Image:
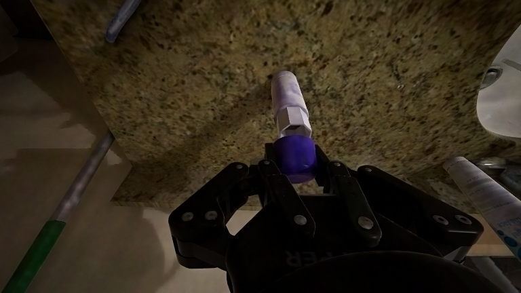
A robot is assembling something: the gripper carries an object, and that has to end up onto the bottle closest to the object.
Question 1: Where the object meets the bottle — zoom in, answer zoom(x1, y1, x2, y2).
zoom(260, 100, 360, 200)
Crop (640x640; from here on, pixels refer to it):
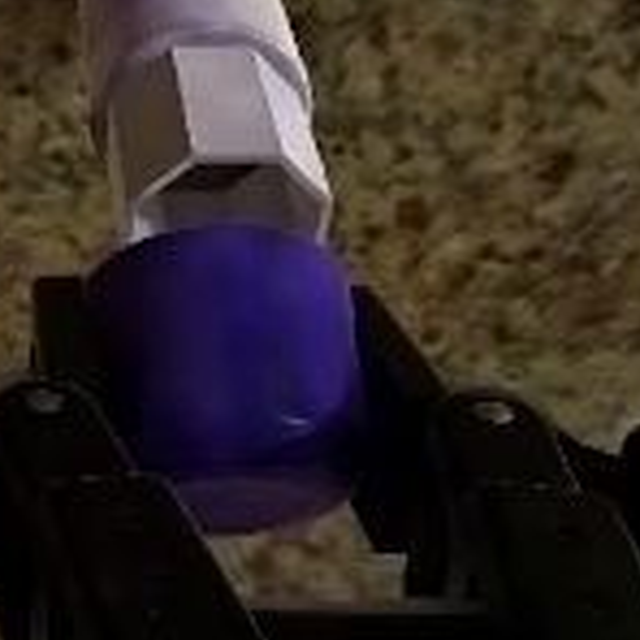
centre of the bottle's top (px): (224, 237)
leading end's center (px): (210, 286)
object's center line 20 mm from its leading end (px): (222, 422)
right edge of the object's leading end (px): (345, 270)
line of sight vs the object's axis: 62 degrees
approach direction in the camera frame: [-0.01, -0.69, 0.72]
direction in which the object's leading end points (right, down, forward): [0.00, -0.88, 0.47]
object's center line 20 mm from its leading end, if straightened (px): (231, 395)
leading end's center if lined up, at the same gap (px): (234, 281)
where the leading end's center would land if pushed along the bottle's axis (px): (201, 242)

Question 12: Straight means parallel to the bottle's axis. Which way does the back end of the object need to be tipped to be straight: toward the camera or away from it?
The back end needs to be tipped toward the camera.

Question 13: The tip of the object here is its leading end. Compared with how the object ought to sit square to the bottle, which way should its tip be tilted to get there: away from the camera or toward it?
Away from the camera

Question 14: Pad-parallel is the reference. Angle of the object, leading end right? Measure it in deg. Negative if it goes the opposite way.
-1

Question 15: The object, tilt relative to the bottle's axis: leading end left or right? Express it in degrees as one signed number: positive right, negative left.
5

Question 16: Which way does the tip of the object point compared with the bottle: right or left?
Right
